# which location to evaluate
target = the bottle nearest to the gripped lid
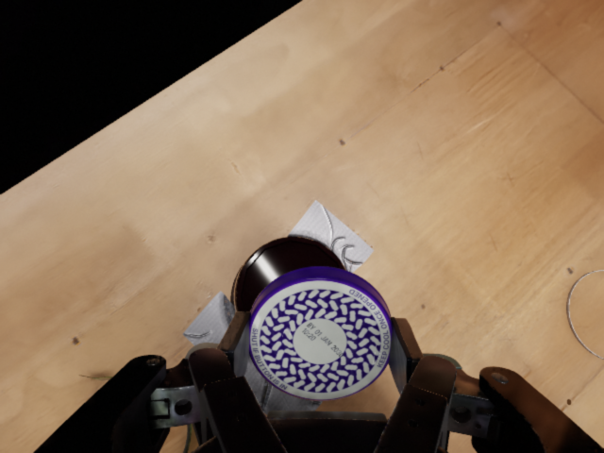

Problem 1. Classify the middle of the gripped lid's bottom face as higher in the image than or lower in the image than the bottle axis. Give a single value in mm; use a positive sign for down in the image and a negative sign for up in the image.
18
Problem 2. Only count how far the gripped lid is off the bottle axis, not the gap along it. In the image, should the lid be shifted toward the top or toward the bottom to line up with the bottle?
Toward the top
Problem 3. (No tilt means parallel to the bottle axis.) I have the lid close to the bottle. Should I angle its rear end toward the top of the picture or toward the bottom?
Top
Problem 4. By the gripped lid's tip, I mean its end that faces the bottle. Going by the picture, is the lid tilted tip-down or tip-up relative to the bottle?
tip-up
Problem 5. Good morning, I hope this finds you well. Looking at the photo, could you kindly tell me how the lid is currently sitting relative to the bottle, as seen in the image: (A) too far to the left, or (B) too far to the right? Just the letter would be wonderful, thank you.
B
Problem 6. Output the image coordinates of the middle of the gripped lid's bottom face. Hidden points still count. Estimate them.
(319, 330)
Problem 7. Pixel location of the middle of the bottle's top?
(294, 292)
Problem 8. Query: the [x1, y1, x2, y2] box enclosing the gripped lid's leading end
[248, 265, 392, 388]
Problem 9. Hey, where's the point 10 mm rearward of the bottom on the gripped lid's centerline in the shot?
(319, 344)
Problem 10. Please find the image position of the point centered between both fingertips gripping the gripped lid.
(319, 328)
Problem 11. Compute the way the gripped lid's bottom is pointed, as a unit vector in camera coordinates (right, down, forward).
[0.04, -0.33, 0.94]
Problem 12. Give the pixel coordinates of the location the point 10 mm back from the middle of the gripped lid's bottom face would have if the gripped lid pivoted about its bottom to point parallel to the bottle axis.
(321, 331)
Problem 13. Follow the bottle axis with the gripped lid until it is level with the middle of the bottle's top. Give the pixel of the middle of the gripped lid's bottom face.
(316, 328)
